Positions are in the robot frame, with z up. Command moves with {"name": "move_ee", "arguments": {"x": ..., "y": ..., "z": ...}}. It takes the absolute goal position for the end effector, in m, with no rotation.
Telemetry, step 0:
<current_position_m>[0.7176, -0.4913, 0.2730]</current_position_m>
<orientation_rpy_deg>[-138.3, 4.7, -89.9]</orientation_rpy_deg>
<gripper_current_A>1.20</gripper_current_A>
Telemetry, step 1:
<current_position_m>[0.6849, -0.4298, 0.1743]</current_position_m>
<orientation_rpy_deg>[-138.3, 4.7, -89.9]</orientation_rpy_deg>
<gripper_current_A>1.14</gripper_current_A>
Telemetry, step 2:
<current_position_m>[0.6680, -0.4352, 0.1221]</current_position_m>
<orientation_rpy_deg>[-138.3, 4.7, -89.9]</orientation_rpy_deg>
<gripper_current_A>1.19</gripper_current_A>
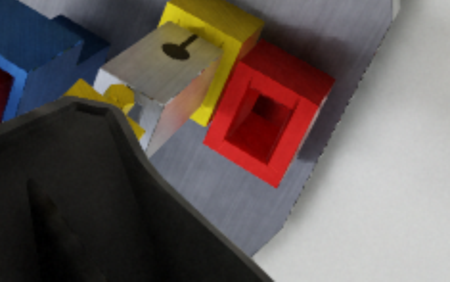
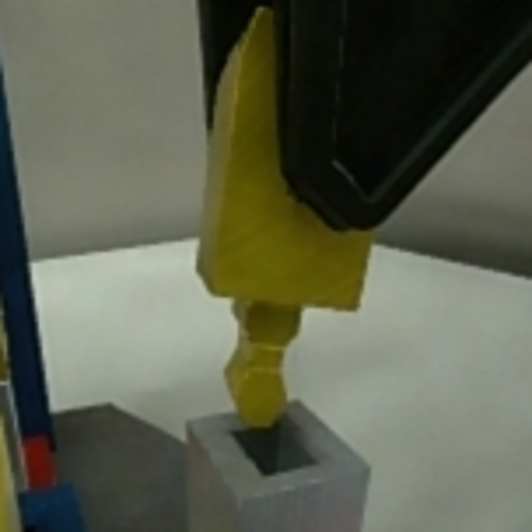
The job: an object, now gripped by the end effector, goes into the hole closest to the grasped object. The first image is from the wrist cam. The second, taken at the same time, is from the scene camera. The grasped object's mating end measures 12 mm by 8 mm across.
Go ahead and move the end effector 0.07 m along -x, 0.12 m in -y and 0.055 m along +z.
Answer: {"name": "move_ee", "arguments": {"x": 0.5980, "y": -0.5552, "z": 0.1771}}

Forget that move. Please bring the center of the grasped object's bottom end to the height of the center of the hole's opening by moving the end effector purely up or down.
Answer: {"name": "move_ee", "arguments": {"x": 0.6680, "y": -0.4352, "z": 0.1197}}

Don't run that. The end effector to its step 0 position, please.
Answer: {"name": "move_ee", "arguments": {"x": 0.7176, "y": -0.4913, "z": 0.2730}}

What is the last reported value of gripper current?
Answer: 1.19 A
